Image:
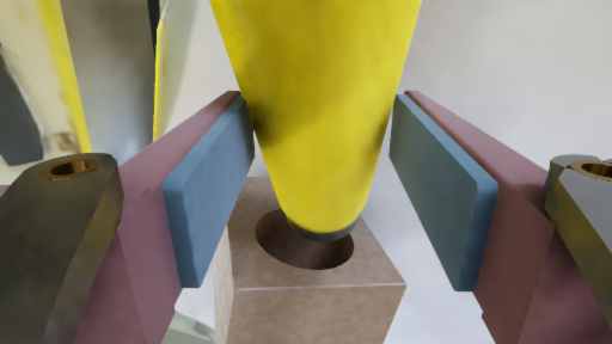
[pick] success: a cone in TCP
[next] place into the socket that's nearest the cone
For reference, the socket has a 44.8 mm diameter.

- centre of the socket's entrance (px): [305, 235]
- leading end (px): [322, 209]
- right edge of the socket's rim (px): [354, 247]
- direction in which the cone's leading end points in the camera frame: [0.05, 0.65, 0.75]
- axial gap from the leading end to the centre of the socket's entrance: 14.9 mm
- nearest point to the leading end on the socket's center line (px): [311, 207]
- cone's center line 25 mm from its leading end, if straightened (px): [336, 156]
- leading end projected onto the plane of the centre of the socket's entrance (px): [315, 237]
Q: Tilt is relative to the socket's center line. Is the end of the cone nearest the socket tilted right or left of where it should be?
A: right
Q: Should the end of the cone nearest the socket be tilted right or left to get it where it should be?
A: left
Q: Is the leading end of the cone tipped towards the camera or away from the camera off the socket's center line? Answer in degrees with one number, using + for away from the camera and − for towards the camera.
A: 26
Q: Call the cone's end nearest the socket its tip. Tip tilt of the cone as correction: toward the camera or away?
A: As correction, the tip should be tilted 26° toward the camera.
